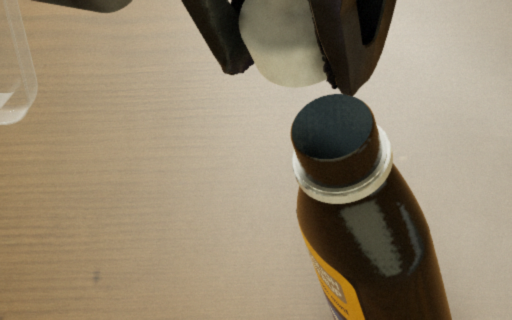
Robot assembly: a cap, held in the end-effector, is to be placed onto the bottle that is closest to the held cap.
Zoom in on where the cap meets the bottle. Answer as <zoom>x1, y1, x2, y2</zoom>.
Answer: <zoom>220, 0, 450, 230</zoom>
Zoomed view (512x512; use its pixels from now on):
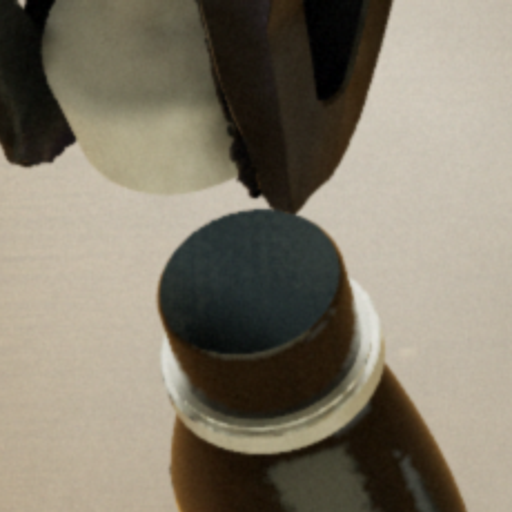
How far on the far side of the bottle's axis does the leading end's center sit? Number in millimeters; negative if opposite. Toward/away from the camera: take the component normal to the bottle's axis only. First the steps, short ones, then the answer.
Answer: Leading end at (191, 95), bottle at (249, 281)
Gap along the axis ≈ 37.6 mm
Pushed straight on, it lands at (249, 279)
Its miss has a component of 1.7 px further from the camera
Scale that way ≈ 5.93 px/mm
Offset = 1.7 / 5.93 = 0.3 mm
Answer: 0.3
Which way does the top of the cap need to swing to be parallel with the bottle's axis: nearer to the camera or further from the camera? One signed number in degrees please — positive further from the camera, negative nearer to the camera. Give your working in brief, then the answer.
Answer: If it were straight, the cap would be seen about 42° from end-on
It's seen about 41° from end-on
Its top leans 42 - 41 = 1° nearer to the camera, so its leading end points further from the camera
Answer: 1
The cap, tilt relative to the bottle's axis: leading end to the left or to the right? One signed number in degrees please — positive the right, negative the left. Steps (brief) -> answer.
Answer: Leading end at (191, 95)
10 mm back along its center line: (167, 47)
If it were straight, that would be at (175, 43)
The difference has a component of 8.3 px to the left
At about 8.2 px/mm, that's 8.3 / 8.2 = 1.0 mm
Its top leans asin(1.0 / 10) = 6° that way, so its leading end points to the right
Answer: 6
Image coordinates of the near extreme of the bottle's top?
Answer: (272, 353)
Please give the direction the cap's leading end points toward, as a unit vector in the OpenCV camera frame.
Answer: [0.31, 0.54, 0.78]
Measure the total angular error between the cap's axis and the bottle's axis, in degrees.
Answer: 6 deg
